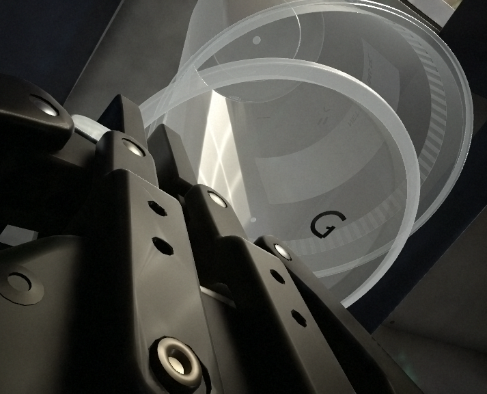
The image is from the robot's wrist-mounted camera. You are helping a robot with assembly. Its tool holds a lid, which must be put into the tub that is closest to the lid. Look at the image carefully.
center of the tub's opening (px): (309, 169)
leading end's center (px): (253, 219)
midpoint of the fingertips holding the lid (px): (128, 140)
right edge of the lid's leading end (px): (393, 168)
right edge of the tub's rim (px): (464, 120)
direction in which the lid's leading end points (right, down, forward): [-0.15, -0.54, 0.83]
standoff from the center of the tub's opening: 11 mm
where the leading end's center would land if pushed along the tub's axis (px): (248, 199)
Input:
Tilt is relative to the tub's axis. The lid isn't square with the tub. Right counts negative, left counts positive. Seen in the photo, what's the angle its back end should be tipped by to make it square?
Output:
5°
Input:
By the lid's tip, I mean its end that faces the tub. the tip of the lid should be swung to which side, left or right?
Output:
right
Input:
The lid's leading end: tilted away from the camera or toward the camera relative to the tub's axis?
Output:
away
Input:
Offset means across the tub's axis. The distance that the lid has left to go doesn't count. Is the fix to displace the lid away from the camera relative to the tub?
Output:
No
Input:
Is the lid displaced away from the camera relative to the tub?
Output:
Yes
